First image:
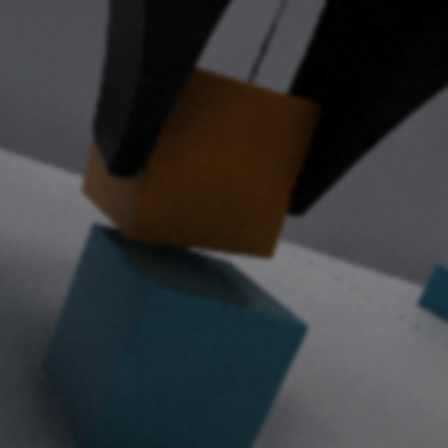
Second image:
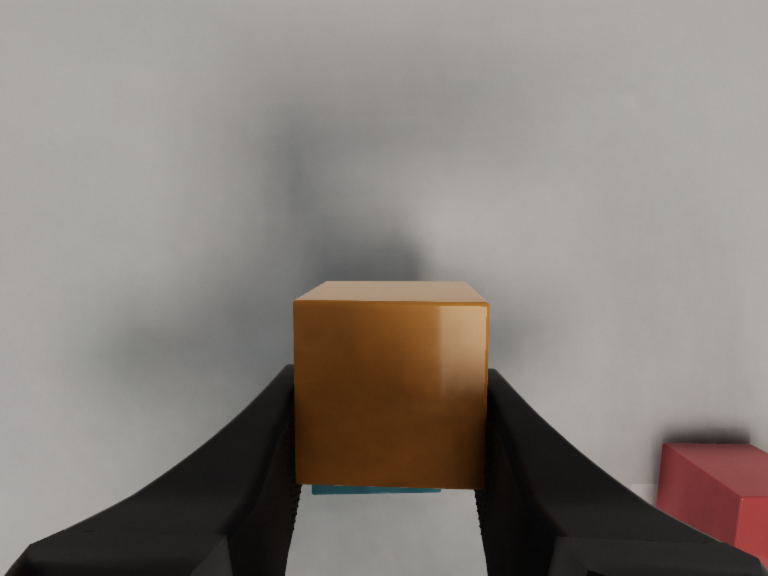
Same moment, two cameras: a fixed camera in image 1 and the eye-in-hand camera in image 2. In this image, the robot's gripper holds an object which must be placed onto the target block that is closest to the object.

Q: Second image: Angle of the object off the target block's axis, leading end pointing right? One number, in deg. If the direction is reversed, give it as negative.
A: 7.4
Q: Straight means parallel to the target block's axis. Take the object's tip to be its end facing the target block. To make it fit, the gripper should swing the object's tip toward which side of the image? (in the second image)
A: Left
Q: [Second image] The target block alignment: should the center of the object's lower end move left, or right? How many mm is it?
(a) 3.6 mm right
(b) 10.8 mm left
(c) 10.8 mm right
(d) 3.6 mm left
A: b
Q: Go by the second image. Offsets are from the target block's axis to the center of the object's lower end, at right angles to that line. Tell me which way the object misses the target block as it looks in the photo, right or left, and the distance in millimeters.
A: Right, 10.8 millimeters
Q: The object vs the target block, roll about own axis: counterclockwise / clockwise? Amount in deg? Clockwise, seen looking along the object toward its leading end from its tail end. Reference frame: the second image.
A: Counterclockwise, 1.0 deg
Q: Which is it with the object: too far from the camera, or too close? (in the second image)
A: Too close to the camera, 24.6 mm.
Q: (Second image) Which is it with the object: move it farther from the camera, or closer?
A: Move it farther from the camera, 24.6 mm.
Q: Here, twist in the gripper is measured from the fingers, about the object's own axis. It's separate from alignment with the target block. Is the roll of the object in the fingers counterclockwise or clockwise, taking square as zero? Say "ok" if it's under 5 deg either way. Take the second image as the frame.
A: ok
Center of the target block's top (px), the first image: (197, 270)
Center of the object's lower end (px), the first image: (172, 224)
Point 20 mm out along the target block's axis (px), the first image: (231, 189)
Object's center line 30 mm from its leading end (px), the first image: (202, 112)
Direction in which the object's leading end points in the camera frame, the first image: [-0.27, 0.92, 0.28]
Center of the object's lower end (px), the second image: (394, 349)
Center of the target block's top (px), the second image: (378, 432)
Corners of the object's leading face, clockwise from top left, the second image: (325, 279), (466, 281), (462, 418), (326, 414)
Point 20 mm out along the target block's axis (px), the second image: (384, 464)
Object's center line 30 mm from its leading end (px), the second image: (390, 382)
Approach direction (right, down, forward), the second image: [-0.08, -0.11, 0.99]
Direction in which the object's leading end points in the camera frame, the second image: [0.05, -0.12, 0.99]
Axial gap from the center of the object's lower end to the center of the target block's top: 3.6 mm
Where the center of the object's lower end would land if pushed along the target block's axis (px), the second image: (393, 346)
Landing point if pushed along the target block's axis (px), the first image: (167, 237)
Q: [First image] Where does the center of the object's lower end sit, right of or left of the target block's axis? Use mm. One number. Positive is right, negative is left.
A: -9.9
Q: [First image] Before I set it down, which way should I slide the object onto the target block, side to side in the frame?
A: Right
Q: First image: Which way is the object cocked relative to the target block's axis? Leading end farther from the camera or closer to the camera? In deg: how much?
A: Farther, 4.2 deg
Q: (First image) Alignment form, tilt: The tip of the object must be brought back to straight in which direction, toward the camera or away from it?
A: The tip must be brought back 4.2° toward the camera.
